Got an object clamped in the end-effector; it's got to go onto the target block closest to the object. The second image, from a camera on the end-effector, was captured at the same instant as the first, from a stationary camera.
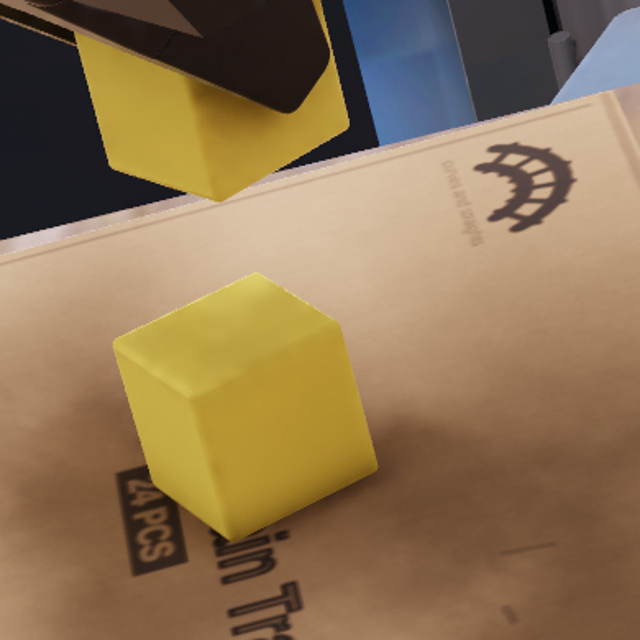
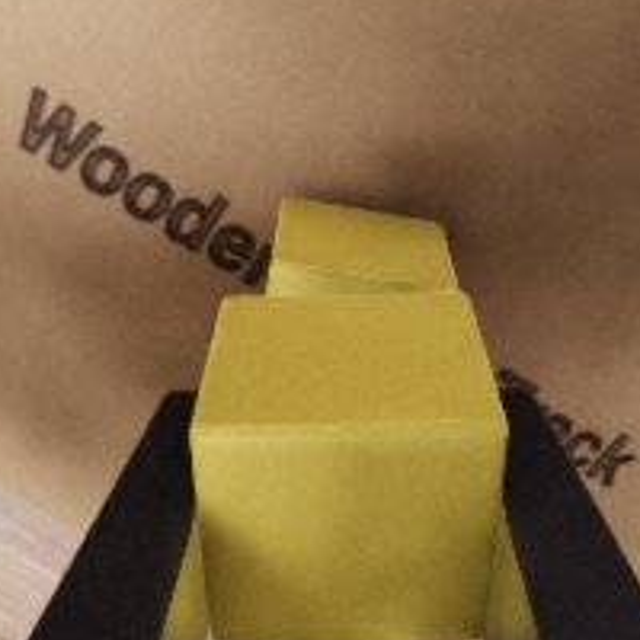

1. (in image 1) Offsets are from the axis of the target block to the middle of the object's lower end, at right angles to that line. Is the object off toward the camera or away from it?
away
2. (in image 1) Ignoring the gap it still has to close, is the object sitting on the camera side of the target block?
No
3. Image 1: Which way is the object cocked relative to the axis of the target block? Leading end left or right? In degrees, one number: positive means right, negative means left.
-1
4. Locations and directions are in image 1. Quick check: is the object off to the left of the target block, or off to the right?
It's off to the right.
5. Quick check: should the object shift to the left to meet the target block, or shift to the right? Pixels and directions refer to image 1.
It should shift to the left.
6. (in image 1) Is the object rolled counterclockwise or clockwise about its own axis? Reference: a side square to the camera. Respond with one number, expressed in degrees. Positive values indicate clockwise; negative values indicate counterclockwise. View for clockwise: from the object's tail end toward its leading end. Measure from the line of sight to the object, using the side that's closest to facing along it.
-34
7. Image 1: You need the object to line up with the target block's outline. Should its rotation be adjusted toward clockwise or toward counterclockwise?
It should be adjusted toward clockwise.
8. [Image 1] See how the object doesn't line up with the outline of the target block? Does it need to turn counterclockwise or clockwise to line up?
clockwise
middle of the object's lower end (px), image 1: x=230, y=149
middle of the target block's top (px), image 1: x=223, y=330
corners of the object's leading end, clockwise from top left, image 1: x=108, y=170, x=240, y=95, x=353, y=128, x=219, y=206
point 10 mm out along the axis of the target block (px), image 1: x=206, y=269
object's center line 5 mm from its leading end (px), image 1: x=222, y=118
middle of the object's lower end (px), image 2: x=346, y=397
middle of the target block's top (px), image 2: x=349, y=360
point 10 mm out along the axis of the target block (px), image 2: x=349, y=399
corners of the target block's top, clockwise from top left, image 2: x=271, y=259, x=463, y=292, x=418, y=449, x=242, y=421
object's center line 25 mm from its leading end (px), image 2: x=348, y=548
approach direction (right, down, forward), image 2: [0.08, -0.31, 0.95]
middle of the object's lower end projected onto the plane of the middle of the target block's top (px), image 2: x=345, y=297
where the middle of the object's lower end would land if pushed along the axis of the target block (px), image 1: x=271, y=298
